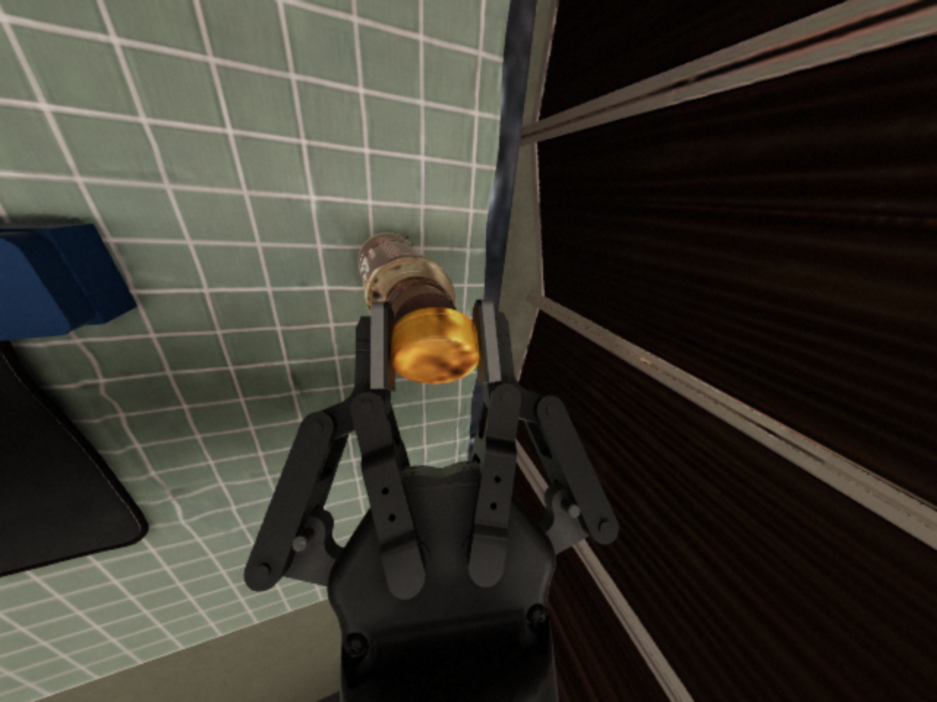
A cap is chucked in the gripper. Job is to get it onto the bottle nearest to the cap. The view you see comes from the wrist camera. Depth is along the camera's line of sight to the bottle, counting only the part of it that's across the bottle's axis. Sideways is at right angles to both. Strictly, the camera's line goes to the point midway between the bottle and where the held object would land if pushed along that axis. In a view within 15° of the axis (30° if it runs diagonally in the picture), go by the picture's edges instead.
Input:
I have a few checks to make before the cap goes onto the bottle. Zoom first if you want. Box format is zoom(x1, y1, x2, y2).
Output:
zoom(360, 270, 510, 420)
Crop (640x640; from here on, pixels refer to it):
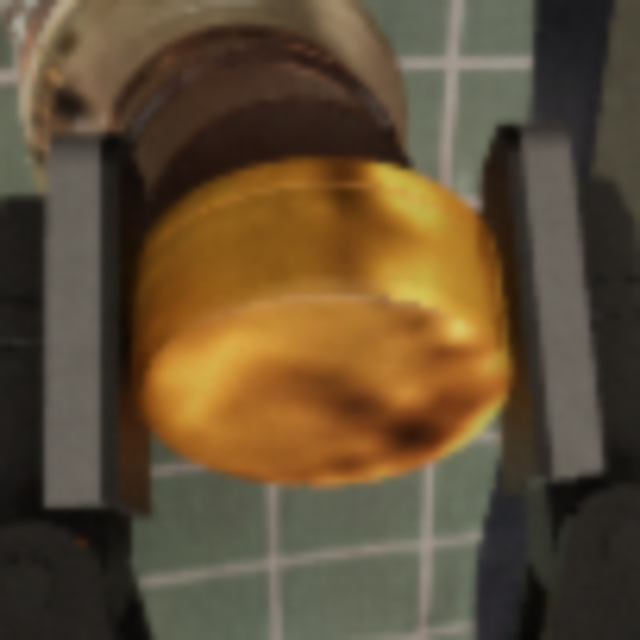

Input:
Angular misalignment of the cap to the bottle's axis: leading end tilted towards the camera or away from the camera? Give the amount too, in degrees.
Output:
22° towards

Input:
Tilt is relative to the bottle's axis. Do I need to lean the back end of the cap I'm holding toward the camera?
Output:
Yes.

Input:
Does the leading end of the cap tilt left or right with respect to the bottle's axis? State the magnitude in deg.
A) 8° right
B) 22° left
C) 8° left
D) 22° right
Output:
D

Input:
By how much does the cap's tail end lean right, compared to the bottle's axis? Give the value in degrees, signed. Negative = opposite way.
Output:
-22

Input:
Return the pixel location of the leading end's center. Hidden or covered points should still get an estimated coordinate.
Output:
[320, 278]

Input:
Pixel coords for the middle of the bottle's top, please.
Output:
[289, 238]

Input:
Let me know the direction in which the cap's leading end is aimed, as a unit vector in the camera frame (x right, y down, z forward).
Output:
[-0.11, -0.83, 0.55]

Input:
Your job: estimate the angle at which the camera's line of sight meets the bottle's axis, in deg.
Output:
26

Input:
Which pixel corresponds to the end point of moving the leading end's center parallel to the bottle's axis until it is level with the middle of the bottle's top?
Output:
[295, 235]

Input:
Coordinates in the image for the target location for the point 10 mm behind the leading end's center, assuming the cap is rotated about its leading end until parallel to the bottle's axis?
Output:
[343, 317]

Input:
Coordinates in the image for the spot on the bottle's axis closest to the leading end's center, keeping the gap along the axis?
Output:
[314, 281]
